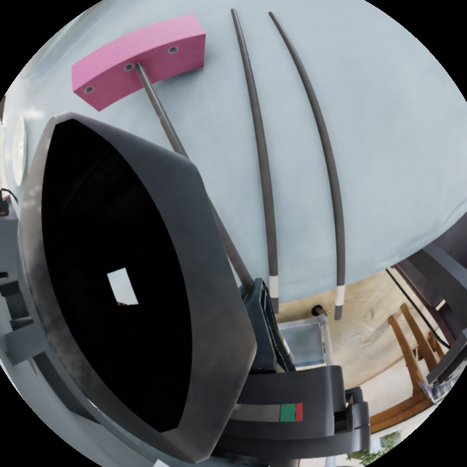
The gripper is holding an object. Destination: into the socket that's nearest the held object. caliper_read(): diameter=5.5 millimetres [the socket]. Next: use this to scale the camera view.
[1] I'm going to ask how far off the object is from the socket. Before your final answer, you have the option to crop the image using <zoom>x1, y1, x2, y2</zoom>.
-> <zoom>90, 40, 190, 140</zoom>
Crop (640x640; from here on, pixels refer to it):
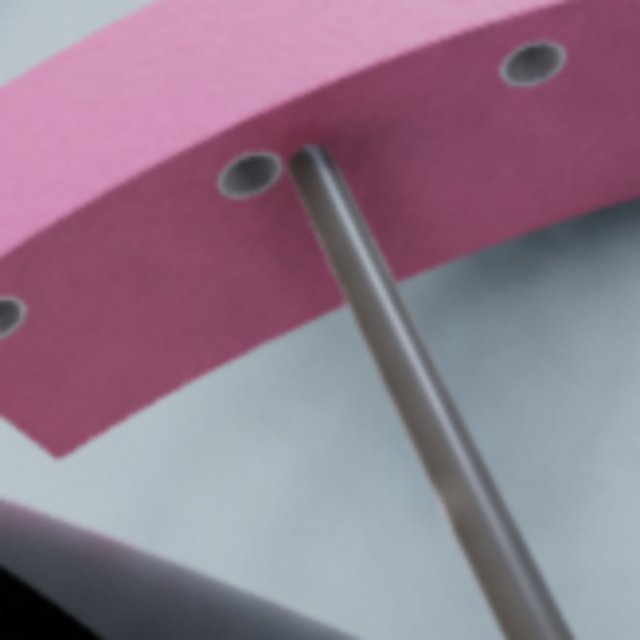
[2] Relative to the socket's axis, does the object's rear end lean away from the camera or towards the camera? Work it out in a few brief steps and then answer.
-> Leading end at (305, 154)
50 mm back along its center line: (487, 532)
If it were straight, that would be at (434, 541)
The difference has a component of 14.1 px away from the camera
At about 4.88 px/mm, that's 14.1 / 4.88 = 2.9 mm
Its rear end leans asin(2.9 / 50) = 3° that way, so its leading end points towards the camera
Final answer: Away
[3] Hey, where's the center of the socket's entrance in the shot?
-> (250, 174)
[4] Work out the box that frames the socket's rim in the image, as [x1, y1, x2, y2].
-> [222, 155, 277, 194]
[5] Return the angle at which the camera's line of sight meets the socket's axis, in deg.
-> 45°
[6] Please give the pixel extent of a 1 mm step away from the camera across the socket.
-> 6.3
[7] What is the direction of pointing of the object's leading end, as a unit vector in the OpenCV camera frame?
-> [-0.43, -0.85, -0.32]
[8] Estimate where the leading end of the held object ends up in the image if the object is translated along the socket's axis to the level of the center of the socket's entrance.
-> (304, 149)
